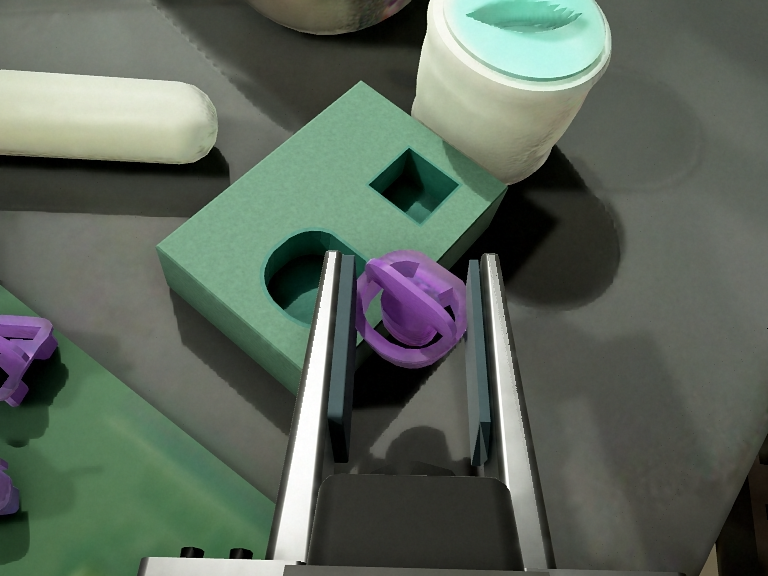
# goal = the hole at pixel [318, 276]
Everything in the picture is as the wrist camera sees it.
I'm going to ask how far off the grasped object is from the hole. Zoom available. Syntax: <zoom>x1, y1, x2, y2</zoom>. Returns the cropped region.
<zoom>120, 106, 590, 576</zoom>
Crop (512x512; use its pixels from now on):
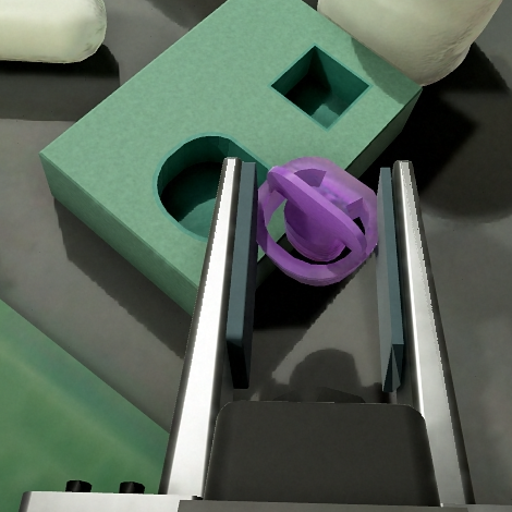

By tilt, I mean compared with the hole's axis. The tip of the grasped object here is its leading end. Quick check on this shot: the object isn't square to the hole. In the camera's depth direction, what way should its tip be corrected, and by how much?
Toward the camera, 6°

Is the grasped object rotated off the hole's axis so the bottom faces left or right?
right

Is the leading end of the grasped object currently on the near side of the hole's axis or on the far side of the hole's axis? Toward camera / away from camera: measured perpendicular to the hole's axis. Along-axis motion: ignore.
near side

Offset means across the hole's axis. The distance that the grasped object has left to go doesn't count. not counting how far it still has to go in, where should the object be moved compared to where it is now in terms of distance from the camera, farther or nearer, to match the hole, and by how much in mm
farther, 12.5 mm

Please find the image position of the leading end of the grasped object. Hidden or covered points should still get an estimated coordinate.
[315, 233]

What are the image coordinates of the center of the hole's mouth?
[216, 185]

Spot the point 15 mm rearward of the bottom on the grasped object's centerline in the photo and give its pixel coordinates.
[316, 209]

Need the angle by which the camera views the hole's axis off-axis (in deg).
28 degrees

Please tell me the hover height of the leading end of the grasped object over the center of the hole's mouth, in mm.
11.8 mm

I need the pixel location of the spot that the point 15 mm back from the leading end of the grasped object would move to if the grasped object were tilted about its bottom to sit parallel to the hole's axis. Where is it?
[327, 205]

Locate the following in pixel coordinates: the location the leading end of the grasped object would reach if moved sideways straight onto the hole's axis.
[218, 163]

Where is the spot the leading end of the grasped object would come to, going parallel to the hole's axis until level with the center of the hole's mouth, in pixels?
[308, 252]

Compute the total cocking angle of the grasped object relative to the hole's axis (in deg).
10 degrees
